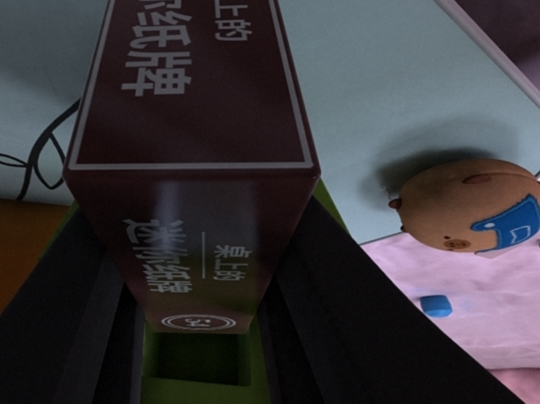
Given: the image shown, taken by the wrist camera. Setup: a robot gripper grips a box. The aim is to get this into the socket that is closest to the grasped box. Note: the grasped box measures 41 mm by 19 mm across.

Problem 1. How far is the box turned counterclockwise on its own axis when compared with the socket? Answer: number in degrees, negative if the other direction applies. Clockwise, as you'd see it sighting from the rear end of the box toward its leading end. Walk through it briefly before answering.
Across its leading end, its midline runs from (158, 236) to (238, 237)
Matched to the socket, that would run from (159, 234) to (238, 239)
So it's rolled about 3° counterclockwise
Answer: +3
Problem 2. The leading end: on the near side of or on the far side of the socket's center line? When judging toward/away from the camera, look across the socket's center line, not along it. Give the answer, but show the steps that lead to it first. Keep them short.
Leading end at (198, 236), socket at (199, 270)
Gap along the axis ≈ 7.8 mm
Pushed straight in, it lands at (198, 248)
Its miss has a component of 21.3 px to the far side
Scale that way ≈ 4.0 px/mm
Offset = 21.3 / 4.0 = 5.3 mm
Answer: Far side
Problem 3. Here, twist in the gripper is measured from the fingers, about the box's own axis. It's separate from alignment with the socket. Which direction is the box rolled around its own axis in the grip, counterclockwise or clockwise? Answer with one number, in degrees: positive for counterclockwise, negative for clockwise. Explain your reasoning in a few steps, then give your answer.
Across its leading end, its midline runs from (158, 236) to (238, 237)
Square in the fingers, that would run from (158, 238) to (238, 235)
So it's rolled about 3° clockwise
Answer: -3
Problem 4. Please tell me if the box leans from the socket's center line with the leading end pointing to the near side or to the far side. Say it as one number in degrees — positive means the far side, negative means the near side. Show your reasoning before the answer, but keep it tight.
If it were straight, the box would be seen about 22° from end-on
It's seen about 22° from end-on
Its rear end leans 22 - 22 = 0°
Answer: 0
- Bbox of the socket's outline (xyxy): [138, 186, 251, 387]
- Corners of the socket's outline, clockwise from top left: (162, 186), (245, 190), (251, 387), (138, 376)
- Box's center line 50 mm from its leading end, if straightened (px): (194, 87)
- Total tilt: 0°
